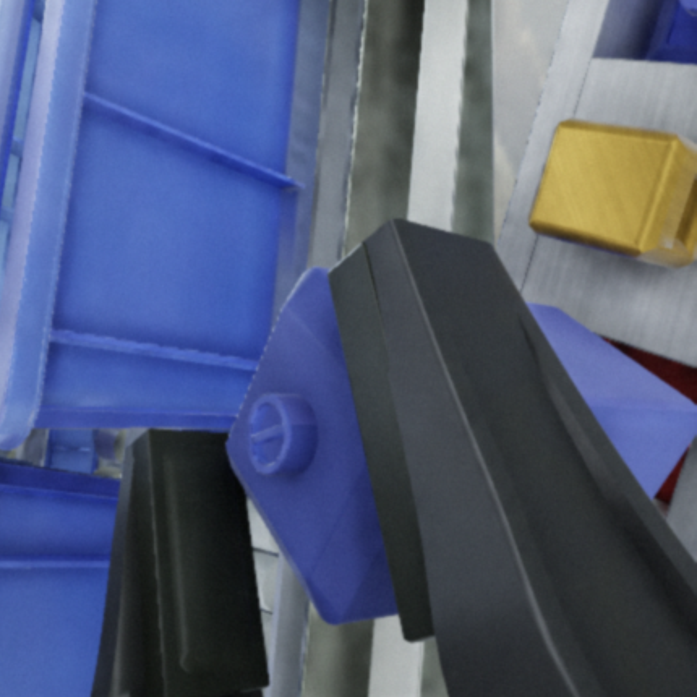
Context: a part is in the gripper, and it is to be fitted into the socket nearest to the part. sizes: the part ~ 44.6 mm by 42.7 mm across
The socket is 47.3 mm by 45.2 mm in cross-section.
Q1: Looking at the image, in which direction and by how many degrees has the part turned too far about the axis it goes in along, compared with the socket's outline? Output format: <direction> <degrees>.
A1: clockwise 13.7
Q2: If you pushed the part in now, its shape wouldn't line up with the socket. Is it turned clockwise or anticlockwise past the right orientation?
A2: It's turned clockwise past it.
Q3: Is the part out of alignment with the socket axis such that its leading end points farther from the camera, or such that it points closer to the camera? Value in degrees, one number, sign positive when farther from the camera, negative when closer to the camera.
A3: -9.8
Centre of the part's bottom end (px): [567, 437]
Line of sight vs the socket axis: 24.0°
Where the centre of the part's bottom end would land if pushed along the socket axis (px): [587, 434]
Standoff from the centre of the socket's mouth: 10.2 mm
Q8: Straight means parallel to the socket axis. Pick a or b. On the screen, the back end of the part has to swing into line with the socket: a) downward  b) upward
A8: a
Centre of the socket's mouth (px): [575, 436]
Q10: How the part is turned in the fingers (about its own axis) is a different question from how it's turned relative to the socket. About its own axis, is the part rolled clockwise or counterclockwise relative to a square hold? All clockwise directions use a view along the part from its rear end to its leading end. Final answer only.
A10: Counterclockwise
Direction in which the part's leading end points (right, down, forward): [0.82, 0.12, 0.56]
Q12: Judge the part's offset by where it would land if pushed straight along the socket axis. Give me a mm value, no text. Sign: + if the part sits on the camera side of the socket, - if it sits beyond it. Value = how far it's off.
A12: 2.8
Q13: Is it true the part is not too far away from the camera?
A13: Yes
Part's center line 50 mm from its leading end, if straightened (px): [440, 462]
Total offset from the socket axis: 2.8 mm
